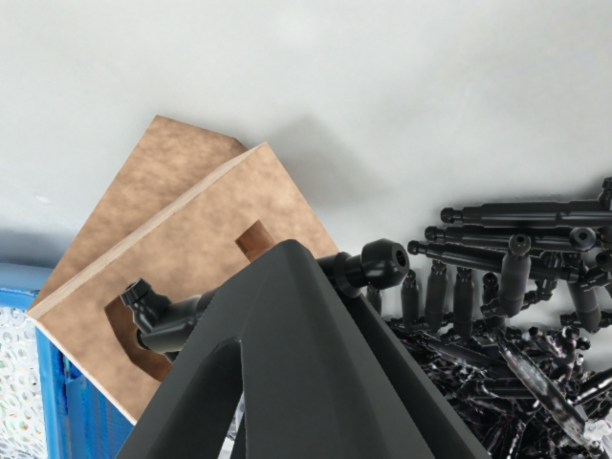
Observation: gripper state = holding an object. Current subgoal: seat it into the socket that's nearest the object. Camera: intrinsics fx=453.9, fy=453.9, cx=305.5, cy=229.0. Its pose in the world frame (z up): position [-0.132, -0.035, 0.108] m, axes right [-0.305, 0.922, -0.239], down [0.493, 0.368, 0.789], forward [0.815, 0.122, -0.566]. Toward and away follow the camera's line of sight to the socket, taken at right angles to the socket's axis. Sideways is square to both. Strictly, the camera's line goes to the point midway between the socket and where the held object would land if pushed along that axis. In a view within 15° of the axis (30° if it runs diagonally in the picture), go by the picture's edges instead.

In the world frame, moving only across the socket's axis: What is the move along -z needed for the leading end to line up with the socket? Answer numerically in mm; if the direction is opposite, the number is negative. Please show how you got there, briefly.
Move toward the bottom of the picture ≈ -0.1 mm, along [0.28, 0.06, 0.96]
Move to the far side ≈ 6.8 mm, along [0.37, 0.92, -0.16]
z: -0.1 × 0.96 + 6.8 × -0.16 = -1.2 mm
=> +1.2
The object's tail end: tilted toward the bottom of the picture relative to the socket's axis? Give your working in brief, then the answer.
Leading end at x=144, y=336
50 mm back along its center line: x=346, y=275
If it were straight, that would be at x=283, y=377
The difference has a component of 121.0 px toward the top of the picture
At about 8.74 px/mm, that's 121.0 / 8.74 = 13.8 mm
Its tail end leans asin(13.8 / 50) = 16° that way, so its leading end points toward the bottom of the picture
=> No
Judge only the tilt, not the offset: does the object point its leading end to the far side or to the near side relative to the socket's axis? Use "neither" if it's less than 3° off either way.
Near side
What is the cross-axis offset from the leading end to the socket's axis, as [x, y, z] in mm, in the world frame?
[2.5, 6.3, -1.2]
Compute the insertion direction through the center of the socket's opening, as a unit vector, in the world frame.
[0.89, -0.40, -0.23]
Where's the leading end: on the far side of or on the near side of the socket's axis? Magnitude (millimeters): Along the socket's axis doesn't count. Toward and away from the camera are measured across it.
6.8 mm to the near side
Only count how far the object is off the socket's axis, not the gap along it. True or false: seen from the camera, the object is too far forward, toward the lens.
True
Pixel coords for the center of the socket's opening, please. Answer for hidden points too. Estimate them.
x=155, y=339
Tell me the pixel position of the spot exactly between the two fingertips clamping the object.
x=289, y=282
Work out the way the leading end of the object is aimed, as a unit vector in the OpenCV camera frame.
[-0.73, 0.30, 0.61]
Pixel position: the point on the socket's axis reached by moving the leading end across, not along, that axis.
x=176, y=345
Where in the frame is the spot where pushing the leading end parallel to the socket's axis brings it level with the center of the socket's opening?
x=125, y=331
